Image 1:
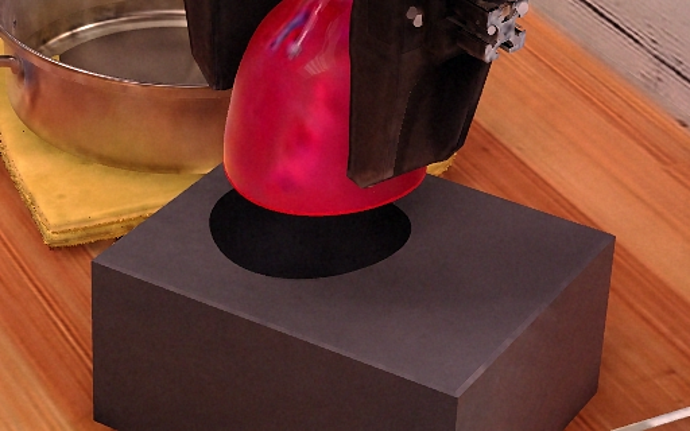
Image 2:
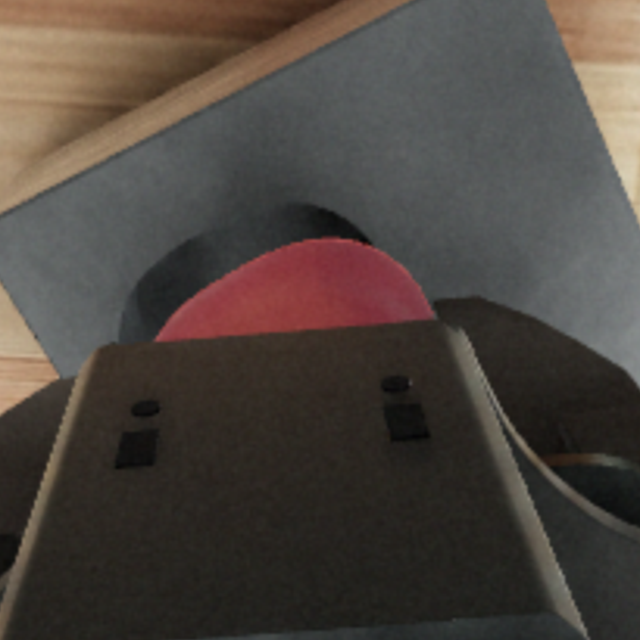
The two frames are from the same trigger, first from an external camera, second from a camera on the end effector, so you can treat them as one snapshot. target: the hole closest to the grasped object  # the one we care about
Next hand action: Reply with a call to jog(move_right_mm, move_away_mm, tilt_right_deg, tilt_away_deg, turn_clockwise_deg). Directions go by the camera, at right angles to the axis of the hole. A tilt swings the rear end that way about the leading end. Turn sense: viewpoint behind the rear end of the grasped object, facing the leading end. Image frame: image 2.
jog(-5.0, 0.1, 0, 0, 0)

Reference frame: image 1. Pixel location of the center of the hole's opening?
(308, 225)

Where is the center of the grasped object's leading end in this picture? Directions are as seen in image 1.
(324, 165)

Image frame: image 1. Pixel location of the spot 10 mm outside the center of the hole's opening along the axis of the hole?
(310, 185)

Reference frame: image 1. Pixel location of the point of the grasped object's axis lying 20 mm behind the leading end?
(328, 81)

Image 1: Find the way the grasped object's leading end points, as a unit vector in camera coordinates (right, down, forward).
[-0.04, 0.85, 0.52]

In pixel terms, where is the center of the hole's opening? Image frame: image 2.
(266, 341)

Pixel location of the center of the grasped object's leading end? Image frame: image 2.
(301, 385)

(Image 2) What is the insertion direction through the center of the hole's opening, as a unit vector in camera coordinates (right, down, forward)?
[-0.01, -0.37, 0.93]

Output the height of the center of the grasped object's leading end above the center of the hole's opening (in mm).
17.6

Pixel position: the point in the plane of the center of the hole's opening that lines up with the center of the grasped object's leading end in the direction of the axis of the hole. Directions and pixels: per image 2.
(299, 341)

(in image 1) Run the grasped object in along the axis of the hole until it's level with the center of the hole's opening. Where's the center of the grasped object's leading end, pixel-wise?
(320, 236)

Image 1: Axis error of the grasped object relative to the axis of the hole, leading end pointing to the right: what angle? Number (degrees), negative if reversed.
0
